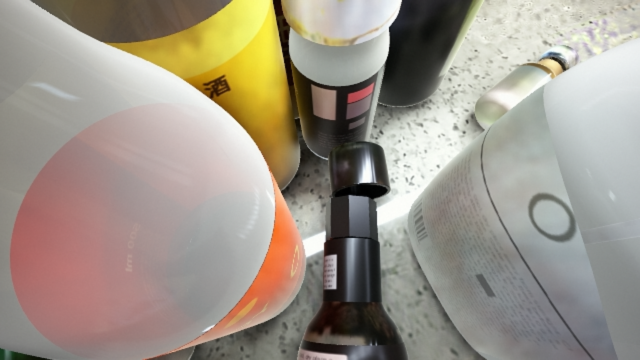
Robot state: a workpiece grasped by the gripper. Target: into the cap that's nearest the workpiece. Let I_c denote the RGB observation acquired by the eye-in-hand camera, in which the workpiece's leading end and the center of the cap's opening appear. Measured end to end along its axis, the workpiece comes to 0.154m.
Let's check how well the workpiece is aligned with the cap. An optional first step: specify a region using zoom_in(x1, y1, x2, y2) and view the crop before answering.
zoom_in(230, 110, 480, 360)
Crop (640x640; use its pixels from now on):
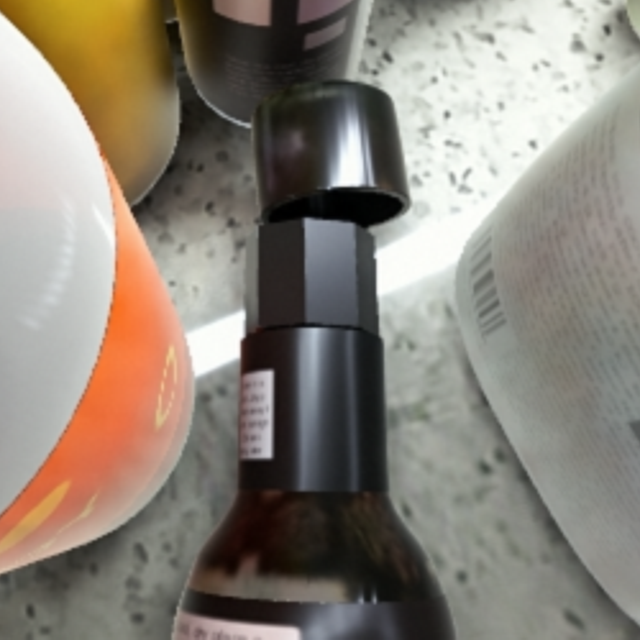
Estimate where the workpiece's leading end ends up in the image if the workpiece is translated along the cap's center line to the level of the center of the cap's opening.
(307, 217)
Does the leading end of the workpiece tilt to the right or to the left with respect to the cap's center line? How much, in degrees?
Right, 5°
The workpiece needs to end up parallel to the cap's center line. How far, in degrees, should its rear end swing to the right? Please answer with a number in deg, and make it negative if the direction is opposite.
5
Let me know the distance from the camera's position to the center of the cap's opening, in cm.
18.1 cm
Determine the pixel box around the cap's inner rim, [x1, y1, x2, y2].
[267, 190, 402, 231]
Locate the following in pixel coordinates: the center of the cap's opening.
(334, 212)
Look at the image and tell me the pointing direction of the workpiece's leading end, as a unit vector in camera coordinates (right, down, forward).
[0.02, -0.93, 0.35]
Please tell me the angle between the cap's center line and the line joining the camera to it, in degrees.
73°
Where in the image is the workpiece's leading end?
(309, 238)
